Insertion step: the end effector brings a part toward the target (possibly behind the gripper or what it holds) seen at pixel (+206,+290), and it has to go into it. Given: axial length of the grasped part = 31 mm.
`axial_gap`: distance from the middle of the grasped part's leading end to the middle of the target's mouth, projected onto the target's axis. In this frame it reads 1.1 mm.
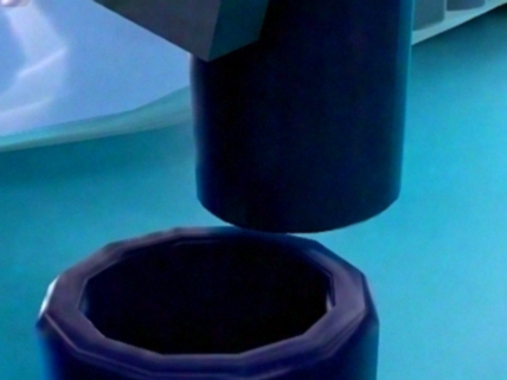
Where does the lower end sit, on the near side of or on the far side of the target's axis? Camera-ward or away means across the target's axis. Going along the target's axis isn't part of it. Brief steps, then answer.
Lower end at [298, 196], target at [206, 290]
Gap along the axis ≈ 1.1 mm
Pushed straight in, it lands at [297, 213]
Its miss has a component of 74.6 px to the far side
Scale that way ≈ 7.3 px/mm
Offset = 74.6 / 7.3 = 10.2 mm
Answer: Far side

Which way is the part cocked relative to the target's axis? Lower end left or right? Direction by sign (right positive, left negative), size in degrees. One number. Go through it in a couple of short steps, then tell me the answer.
Lower end at [298, 196]
10 mm back along its center line: [298, 16]
If it were straight, that would be at [301, 17]
The difference has a component of 2.7 px left
At about 18.06 px/mm, that's 2.7 / 18.06 = 0.1 mm
Its back end leans asin(0.1 / 10) = 1° that way, so its lower end points right
Answer: 1

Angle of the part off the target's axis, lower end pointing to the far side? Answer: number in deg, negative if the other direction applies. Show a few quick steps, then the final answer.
If it were straight, the part would be seen about 68° from end-on
It's seen about 69° from end-on
Its back end leans 69 - 68 = 1° to the far side, so its lower end points to the near side
Answer: -1

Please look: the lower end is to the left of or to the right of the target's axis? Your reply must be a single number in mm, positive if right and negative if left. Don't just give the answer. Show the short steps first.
Lower end at [298, 196], target at [206, 290]
Gap along the axis ≈ 1.1 mm
Pushed straight in, it lands at [297, 213]
Its miss has a component of 91.1 px right
Scale that way ≈ 16.94 px/mm
Offset = 91.1 / 16.94 = 5.4 mm
Answer: 5.4

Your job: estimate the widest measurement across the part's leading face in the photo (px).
204 px

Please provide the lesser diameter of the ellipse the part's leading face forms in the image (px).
76 px
